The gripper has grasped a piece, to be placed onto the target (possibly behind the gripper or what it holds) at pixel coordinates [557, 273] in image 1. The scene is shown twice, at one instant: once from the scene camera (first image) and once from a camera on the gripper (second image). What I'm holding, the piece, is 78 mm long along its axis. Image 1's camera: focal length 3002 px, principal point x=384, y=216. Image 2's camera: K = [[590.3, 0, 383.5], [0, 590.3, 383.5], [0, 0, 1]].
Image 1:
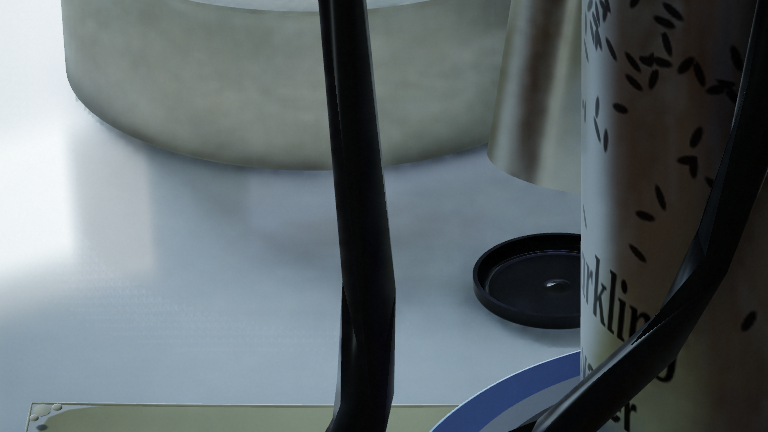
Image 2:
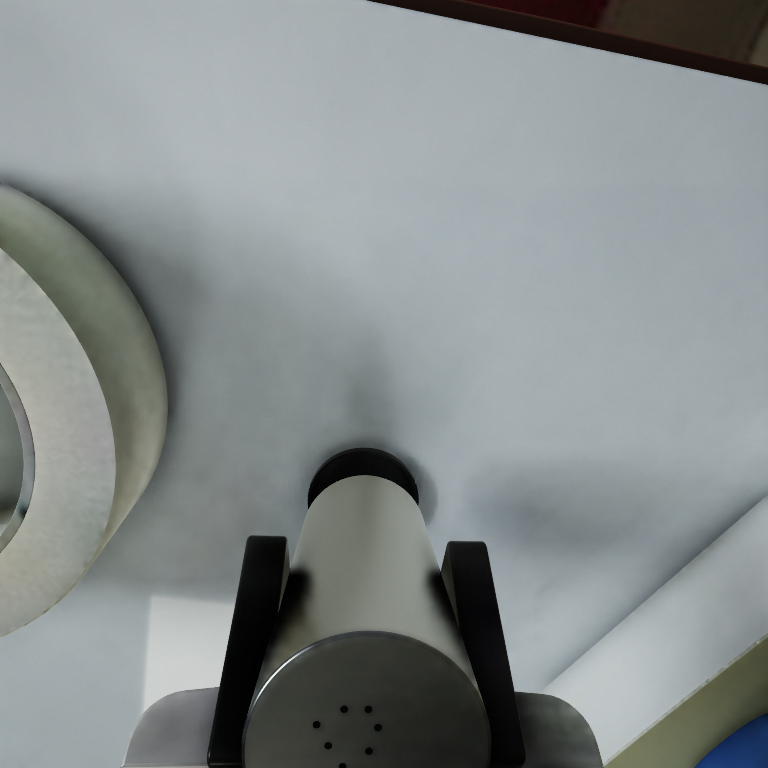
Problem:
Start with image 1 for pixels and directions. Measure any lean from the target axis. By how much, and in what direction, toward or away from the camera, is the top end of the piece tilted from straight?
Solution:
8° away from the camera
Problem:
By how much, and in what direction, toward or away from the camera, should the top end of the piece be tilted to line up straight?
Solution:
8° toward the camera
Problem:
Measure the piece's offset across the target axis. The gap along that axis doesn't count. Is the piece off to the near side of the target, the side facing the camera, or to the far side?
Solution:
far
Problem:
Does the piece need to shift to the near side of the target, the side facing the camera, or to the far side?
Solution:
near
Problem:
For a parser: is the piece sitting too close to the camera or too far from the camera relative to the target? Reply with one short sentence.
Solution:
It is too far from the camera.
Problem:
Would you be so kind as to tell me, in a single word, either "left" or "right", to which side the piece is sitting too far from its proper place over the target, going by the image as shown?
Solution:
right
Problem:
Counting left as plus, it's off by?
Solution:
-2.2 mm
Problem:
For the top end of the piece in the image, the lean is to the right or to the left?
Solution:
right
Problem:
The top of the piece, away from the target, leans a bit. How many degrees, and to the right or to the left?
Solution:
9° to the right
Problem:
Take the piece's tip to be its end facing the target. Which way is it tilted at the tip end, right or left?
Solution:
left
